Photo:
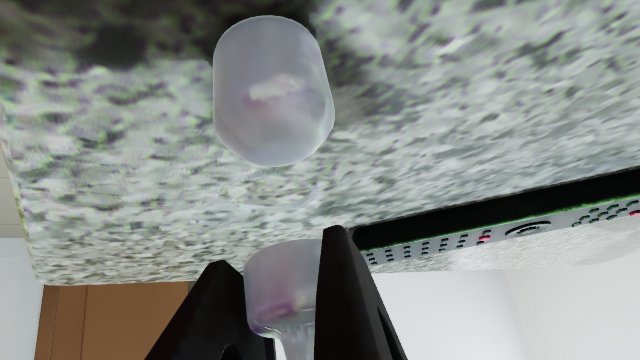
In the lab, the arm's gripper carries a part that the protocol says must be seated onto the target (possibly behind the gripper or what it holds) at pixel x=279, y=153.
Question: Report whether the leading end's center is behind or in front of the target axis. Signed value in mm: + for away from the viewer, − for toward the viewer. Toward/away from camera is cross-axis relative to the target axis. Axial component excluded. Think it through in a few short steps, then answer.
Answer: Leading end at (297, 260), target at (279, 153)
Gap along the axis ≈ 25.7 mm
Pushed straight on, it lands at (283, 154)
Its miss has a component of 1.5 px away from the viewer
Scale that way ≈ 2.03 px/mm
Offset = 1.5 / 2.03 = 0.7 mm
Answer: 0.7
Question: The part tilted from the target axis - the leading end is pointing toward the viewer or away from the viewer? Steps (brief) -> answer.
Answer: Leading end at (297, 260)
10 mm back along its center line: (303, 307)
If it were straight, that would be at (303, 308)
The difference has a component of 1.0 px toward the viewer
At about 0.66 px/mm, that's 1.0 / 0.66 = 1.5 mm
Its rear end leans asin(1.5 / 10) = 9° that way, so its leading end points away from the viewer
Answer: Away
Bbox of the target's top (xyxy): [242, 134, 314, 170]
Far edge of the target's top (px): (281, 169)
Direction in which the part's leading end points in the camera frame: [-0.15, -0.83, 0.54]
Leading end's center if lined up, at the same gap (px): (292, 260)
